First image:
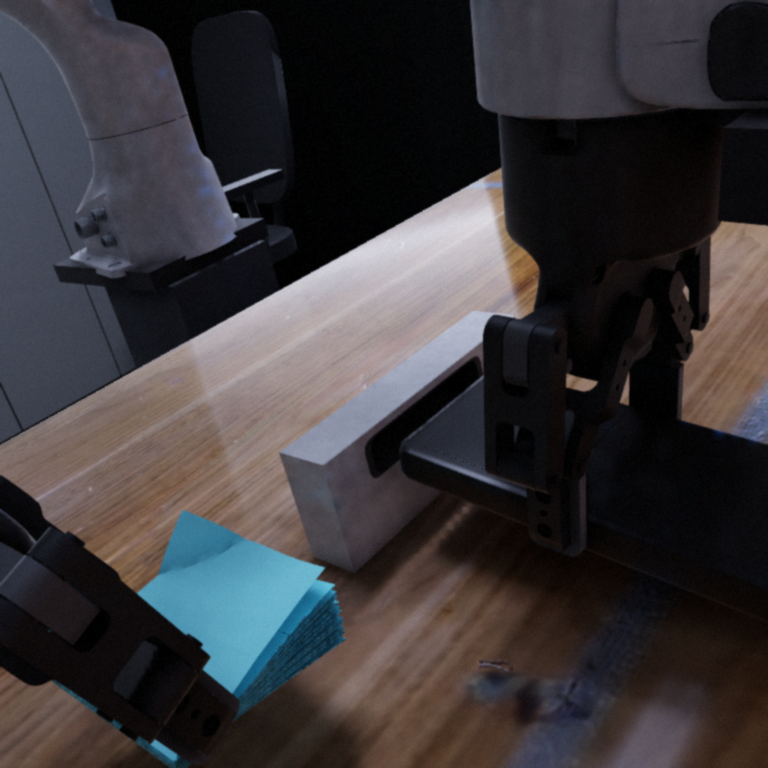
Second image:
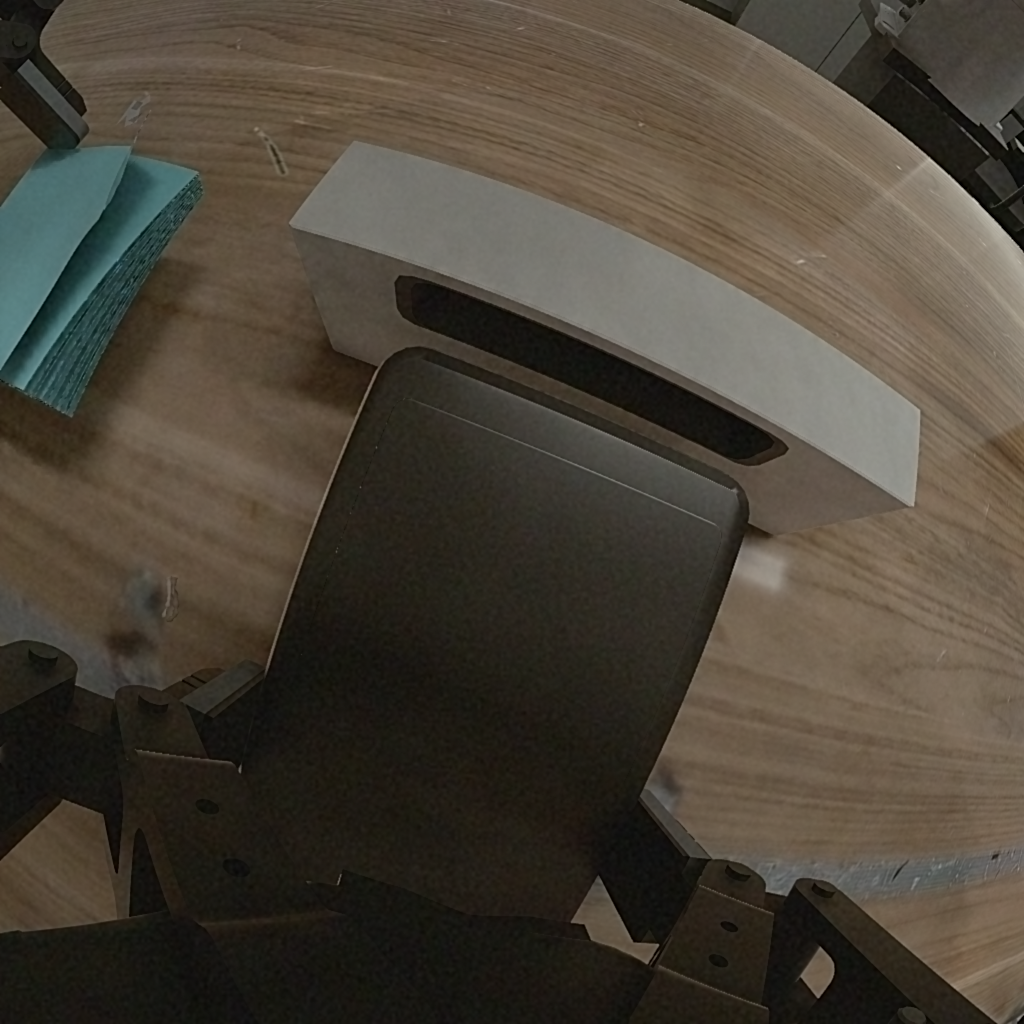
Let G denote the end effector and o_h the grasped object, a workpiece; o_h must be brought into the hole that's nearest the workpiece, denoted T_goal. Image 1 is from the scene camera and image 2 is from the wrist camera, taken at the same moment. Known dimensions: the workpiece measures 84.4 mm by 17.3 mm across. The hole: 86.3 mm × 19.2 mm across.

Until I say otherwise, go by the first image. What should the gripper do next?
Tilt the workpiece's back end 6° toward the top of the picture and 5° nearer to the camera, pivoting on its leading end. Then guide it straight in.
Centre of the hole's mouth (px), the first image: (429, 413)
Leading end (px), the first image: (445, 416)
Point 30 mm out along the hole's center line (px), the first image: (479, 423)
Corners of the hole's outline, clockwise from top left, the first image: (368, 441), (475, 356), (481, 389), (377, 476)
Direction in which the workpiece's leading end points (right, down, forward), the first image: [-0.77, -0.25, 0.58]
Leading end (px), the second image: (582, 414)
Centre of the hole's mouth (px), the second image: (595, 374)
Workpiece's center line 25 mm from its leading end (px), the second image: (540, 526)
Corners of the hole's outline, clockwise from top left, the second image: (410, 276), (783, 442), (738, 462), (412, 322)
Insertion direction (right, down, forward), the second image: [0.35, -0.92, 0.20]
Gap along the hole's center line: 10.1 mm
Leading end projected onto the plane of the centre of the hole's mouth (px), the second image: (596, 374)
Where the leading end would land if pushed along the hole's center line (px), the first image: (429, 413)
